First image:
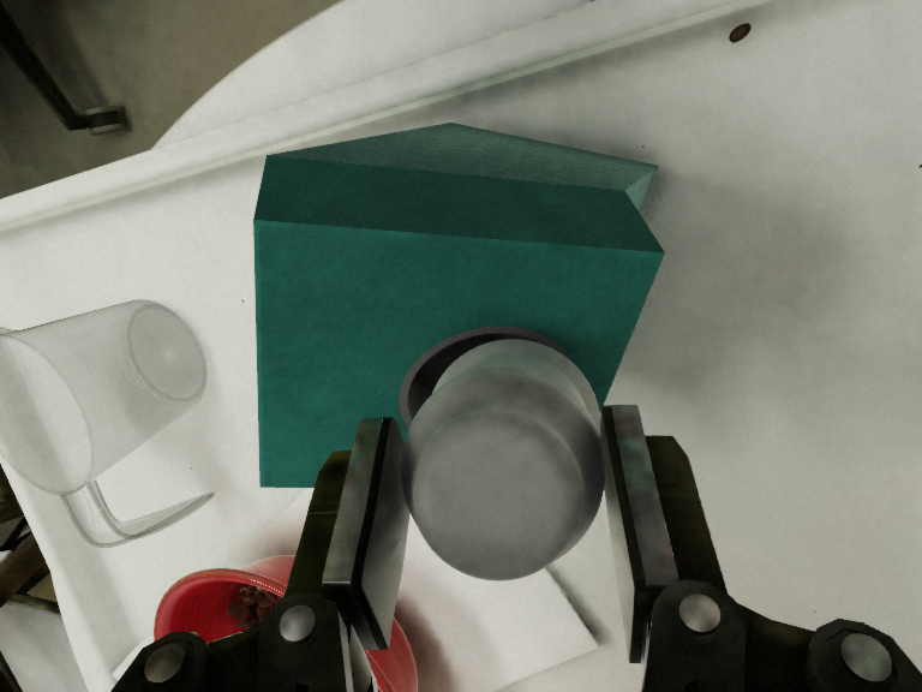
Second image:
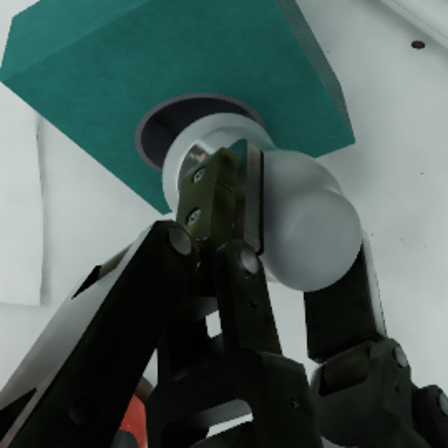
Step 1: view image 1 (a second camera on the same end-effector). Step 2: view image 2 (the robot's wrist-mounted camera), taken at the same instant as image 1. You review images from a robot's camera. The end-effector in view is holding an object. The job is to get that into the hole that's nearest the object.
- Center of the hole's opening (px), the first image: [488, 396]
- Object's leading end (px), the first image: [512, 424]
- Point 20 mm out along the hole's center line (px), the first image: [500, 449]
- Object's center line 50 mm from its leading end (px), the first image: [501, 471]
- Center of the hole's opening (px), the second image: [200, 140]
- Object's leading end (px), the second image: [220, 173]
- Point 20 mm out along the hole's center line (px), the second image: [203, 182]
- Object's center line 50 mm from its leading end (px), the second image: [284, 220]
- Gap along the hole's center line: 16.6 mm
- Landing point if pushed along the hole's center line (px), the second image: [217, 138]
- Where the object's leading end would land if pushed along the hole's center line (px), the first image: [501, 381]
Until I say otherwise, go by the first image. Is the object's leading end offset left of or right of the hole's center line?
Right
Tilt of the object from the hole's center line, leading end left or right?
Right
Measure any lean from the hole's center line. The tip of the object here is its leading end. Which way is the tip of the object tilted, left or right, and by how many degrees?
Right, 5 degrees
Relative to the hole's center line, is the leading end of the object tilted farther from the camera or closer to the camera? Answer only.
Farther
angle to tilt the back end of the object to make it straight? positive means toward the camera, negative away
-38°
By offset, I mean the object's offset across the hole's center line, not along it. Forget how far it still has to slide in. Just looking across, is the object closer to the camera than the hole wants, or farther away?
closer
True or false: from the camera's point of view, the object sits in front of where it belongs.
True
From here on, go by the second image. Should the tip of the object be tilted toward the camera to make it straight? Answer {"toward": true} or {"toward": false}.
{"toward": true}
